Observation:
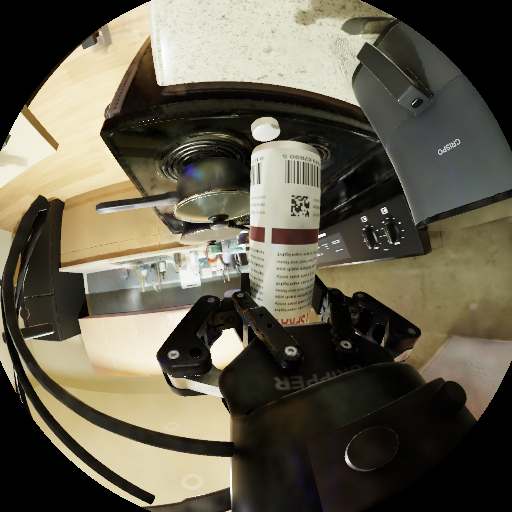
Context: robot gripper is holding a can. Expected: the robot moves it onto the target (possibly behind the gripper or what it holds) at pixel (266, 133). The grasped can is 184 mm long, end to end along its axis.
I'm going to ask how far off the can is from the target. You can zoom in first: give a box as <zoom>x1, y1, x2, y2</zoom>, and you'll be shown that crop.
<zoom>160, 70, 400, 310</zoom>
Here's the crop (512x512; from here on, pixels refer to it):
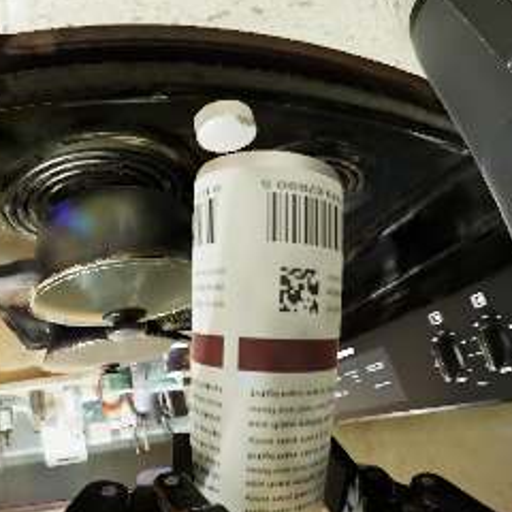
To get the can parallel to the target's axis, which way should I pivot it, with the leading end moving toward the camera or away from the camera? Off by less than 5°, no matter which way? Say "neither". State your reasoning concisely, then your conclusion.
If it were straight, the can would be seen about 56° from end-on
It's seen about 72° from end-on
Its tail end leans 72 - 56 = 16° away from the camera, so its leading end points toward the camera
Final answer: away
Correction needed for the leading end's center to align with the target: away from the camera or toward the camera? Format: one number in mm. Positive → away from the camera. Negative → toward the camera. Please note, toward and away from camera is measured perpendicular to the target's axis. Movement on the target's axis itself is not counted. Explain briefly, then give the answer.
Leading end at (268,174), target at (227,135)
Gap along the axis ≈ 34.8 mm
Pushed straight on, it lands at (247,109)
Its miss has a component of 20.4 px toward the camera
Scale that way ≈ 1.51 px/mm
Offset = 20.4 / 1.51 = 13.5 mm
Final answer: +13.5
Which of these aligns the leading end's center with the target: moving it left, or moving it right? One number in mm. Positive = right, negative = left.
-11.2
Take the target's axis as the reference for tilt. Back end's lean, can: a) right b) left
b
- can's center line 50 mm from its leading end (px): (266,308)
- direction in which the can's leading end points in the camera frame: [0.02, -0.97, -0.23]
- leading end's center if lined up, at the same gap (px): (244,198)
